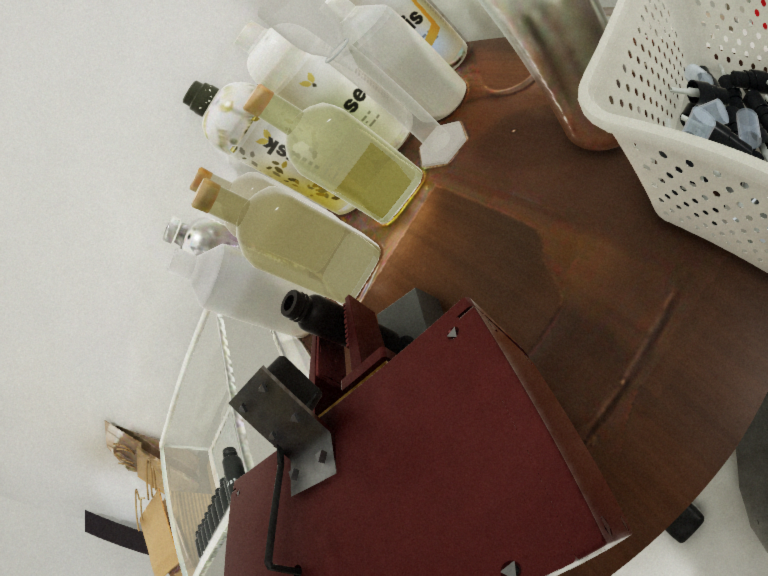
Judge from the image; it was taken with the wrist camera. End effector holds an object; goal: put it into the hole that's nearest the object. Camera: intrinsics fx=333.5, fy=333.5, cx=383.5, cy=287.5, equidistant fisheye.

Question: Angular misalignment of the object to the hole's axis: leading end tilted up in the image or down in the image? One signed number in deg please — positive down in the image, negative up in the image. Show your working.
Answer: Leading end at (388, 346)
50 mm back along its center line: (338, 324)
If it were straight, that would be at (334, 329)
The difference has a component of 5.5 px up in the image
At about 1.59 px/mm, that's 5.5 / 1.59 = 3.5 mm
Its back end leans asin(3.5 / 50) = 4° that way, so its leading end points down in the image
Answer: 4

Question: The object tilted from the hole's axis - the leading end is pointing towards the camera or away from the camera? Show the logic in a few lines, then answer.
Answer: If it were straight, the object would be seen about 46° from end-on
It's seen about 43° from end-on
Its back end leans 46 - 43 = 3° towards the camera, so its leading end points away from the camera
Answer: Away

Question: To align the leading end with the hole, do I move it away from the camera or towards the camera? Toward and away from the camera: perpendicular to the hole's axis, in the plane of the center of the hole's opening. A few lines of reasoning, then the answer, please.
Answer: Leading end at (388, 346), hole at (404, 351)
Gap along the axis ≈ 9.2 mm
Pushed straight in, it lands at (397, 348)
Its miss has a component of 7.2 px away from the camera
Scale that way ≈ 0.99 px/mm
Offset = 7.2 / 0.99 = 7.3 mm
Answer: Towards

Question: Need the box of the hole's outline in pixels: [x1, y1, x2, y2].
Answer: [392, 335, 416, 367]

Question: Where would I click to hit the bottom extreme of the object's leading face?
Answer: (383, 361)

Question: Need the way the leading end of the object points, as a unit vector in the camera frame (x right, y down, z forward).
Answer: [0.64, 0.38, 0.66]

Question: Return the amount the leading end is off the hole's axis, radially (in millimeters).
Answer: 7.3
